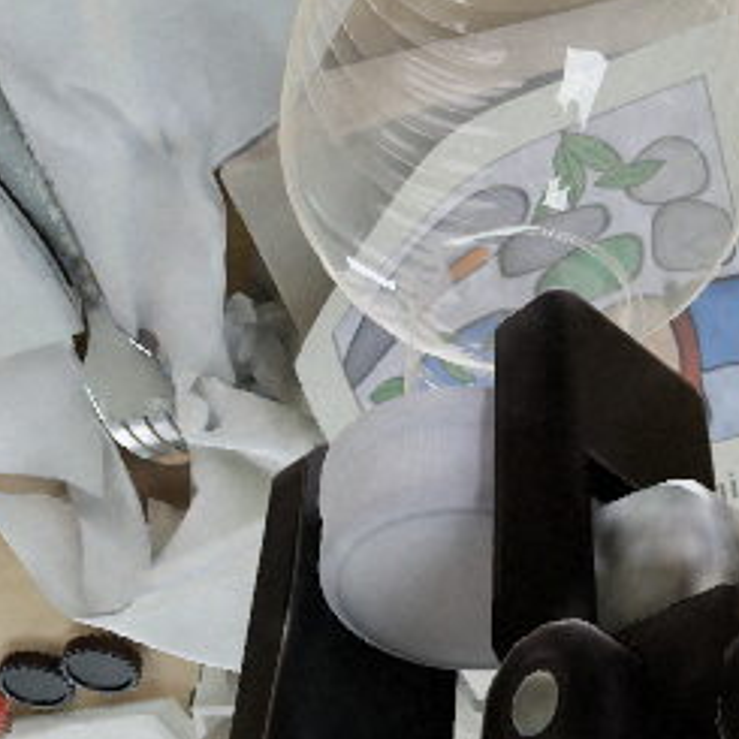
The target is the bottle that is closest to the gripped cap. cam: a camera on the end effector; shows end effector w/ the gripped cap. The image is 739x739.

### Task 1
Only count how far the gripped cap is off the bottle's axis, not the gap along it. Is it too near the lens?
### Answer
Yes
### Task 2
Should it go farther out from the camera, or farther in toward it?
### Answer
Farther out from the camera, 2.8 mm.
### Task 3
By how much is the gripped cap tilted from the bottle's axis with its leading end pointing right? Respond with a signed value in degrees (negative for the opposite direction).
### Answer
-1
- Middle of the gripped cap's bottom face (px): (470, 487)
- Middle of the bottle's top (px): (518, 332)
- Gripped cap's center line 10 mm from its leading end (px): (468, 574)
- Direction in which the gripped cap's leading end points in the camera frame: [0.08, -0.66, 0.75]
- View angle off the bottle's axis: 44 deg
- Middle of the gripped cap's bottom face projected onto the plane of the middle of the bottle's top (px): (477, 312)
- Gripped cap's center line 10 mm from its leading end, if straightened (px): (466, 573)
